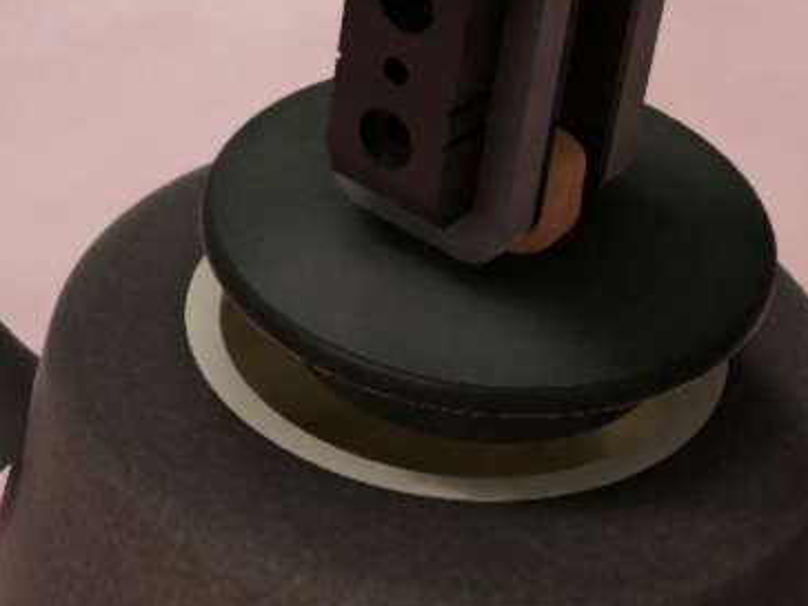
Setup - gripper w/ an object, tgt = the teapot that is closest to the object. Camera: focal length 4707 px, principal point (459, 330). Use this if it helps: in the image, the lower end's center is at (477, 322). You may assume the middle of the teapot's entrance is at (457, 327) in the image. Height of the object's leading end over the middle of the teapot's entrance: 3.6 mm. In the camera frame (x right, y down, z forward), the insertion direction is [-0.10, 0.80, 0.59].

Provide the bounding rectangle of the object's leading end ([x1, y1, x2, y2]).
[279, 206, 675, 445]
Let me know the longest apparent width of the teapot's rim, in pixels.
476
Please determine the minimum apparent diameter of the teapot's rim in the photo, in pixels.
281
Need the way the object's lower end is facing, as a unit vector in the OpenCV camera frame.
[-0.10, 0.80, 0.59]
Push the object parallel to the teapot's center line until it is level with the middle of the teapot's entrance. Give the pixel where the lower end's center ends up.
(474, 349)
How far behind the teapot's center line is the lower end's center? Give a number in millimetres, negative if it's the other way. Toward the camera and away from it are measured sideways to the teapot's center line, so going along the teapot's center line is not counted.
-3.5
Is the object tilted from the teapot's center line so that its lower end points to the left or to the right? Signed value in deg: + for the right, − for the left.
0
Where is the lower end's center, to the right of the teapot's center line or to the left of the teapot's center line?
right
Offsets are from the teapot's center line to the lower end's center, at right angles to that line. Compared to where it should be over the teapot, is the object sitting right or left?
right
